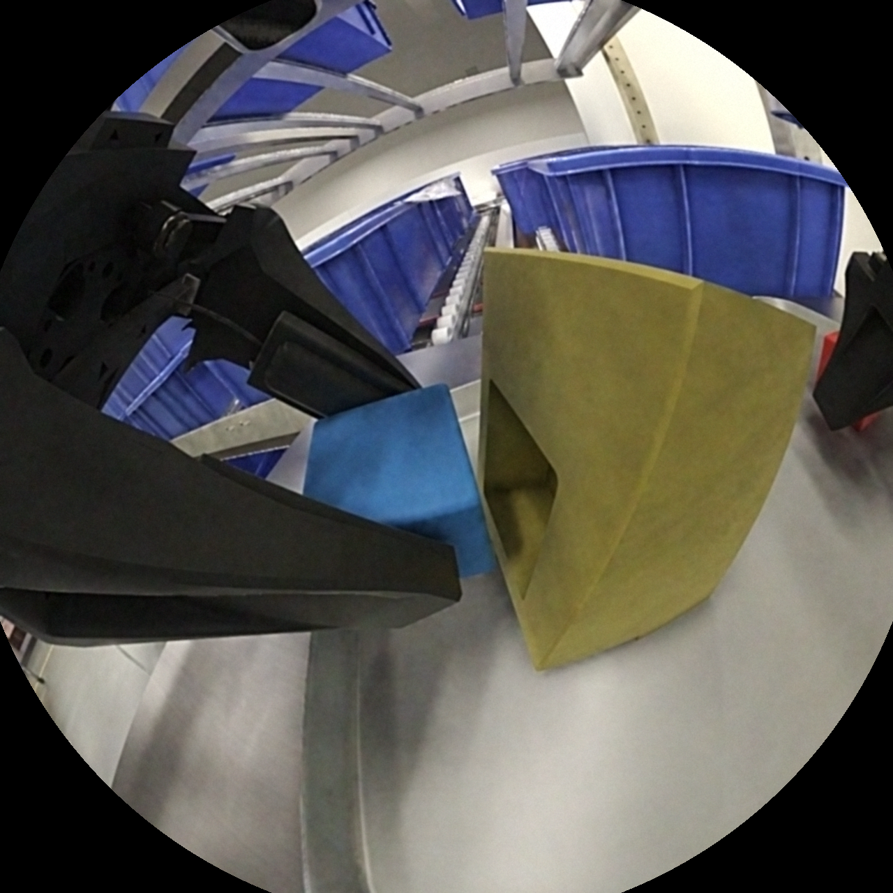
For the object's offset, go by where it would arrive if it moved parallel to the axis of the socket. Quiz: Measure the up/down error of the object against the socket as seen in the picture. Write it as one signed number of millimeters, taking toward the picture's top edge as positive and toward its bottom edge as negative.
+3.5 mm
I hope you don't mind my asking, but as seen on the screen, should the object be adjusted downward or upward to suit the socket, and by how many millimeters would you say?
Downward, 3.5 mm
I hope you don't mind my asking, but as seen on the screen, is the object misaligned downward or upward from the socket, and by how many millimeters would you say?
Upward, 3.5 mm
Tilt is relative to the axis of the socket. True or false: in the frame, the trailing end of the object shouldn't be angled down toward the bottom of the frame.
True
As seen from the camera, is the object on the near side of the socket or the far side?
far
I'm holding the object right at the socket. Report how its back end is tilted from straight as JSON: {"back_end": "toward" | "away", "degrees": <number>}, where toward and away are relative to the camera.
{"back_end": "away", "degrees": 10}
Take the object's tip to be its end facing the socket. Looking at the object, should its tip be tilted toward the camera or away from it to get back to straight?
away
